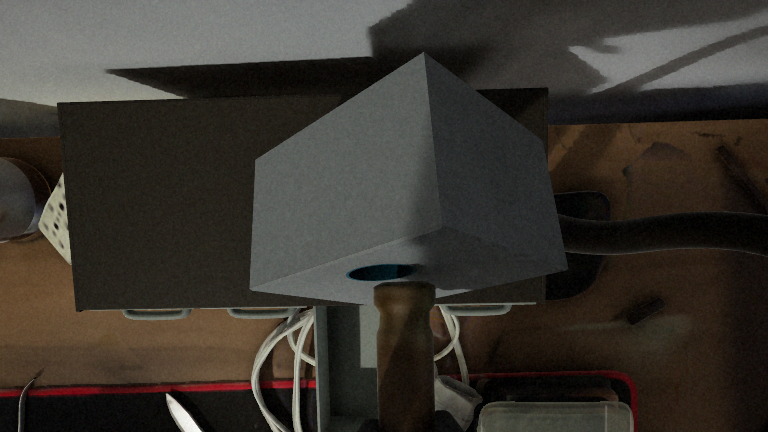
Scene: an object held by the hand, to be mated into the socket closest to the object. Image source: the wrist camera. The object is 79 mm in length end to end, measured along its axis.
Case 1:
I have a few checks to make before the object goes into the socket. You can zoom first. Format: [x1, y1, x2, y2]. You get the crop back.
[230, 162, 500, 432]
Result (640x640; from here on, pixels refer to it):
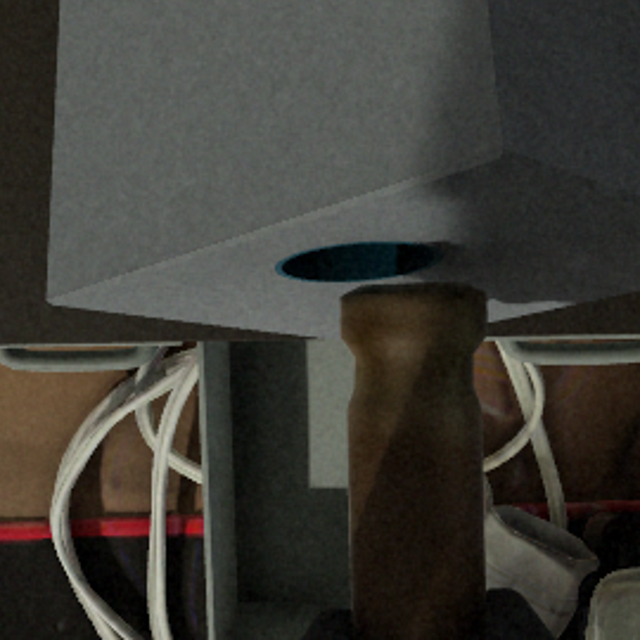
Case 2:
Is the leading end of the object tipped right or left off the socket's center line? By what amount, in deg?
1° right
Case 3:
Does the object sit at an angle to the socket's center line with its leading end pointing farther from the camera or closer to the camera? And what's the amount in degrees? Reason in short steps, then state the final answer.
If it were straight, the object would be seen about 78° from end-on
It's seen about 88° from end-on
Its rear end leans 88 - 78 = 10° farther from the camera, so its leading end points closer to the camera
=> 10° closer
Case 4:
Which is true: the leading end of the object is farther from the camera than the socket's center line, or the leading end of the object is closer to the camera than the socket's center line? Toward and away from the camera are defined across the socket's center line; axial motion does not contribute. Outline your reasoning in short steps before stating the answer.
Leading end at (412, 282), socket at (358, 263)
Gap along the axis ≈ 2.9 mm
Pushed straight in, it lands at (410, 254)
Its miss has a component of 5.5 px closer to the camera
Scale that way ≈ 2.36 px/mm
Offset = 5.5 / 2.36 = 2.3 mm
=> Closer
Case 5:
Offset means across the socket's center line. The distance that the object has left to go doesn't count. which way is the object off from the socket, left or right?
right
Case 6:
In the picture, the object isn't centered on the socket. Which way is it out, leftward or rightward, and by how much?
Rightward, 5.3 mm
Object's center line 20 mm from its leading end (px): (423, 491)
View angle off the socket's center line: 76°
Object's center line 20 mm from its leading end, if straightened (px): (427, 494)
